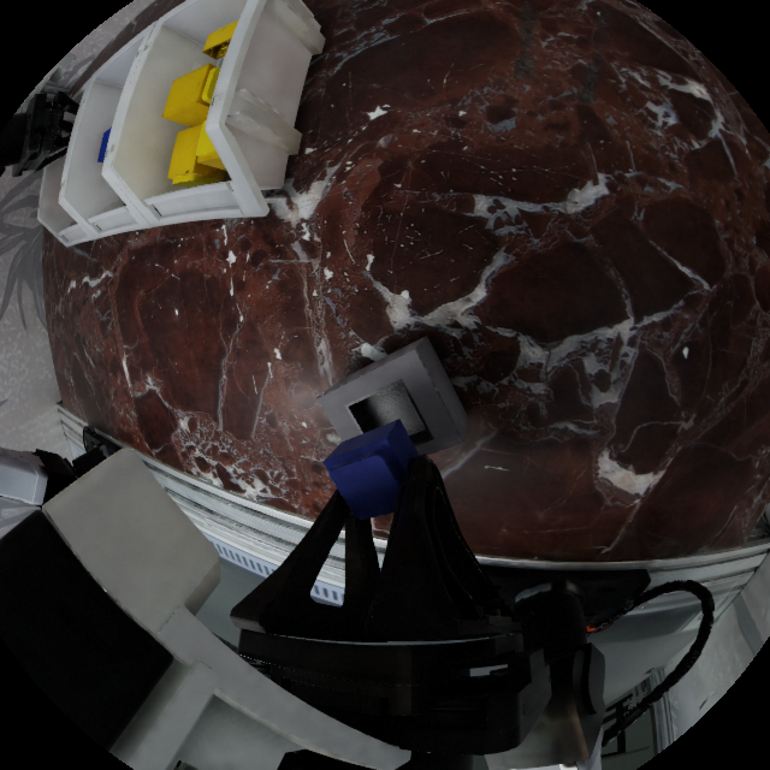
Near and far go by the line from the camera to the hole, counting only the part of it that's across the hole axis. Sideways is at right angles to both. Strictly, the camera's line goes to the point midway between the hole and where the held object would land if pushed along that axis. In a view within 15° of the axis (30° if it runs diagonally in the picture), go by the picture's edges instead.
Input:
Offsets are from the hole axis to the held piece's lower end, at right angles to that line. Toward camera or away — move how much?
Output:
2.5 mm toward the camera.
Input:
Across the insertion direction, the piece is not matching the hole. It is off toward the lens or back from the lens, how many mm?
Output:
Back from the lens, 2.5 mm.
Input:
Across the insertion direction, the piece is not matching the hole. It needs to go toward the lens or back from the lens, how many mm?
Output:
Toward the lens, 2.5 mm.
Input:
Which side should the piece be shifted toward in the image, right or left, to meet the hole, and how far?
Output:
Left, 8.4 mm
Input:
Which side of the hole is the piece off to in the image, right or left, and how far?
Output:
Right, 8.4 mm
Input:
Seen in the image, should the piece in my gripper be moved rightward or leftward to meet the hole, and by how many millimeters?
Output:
Leftward, 8.4 mm
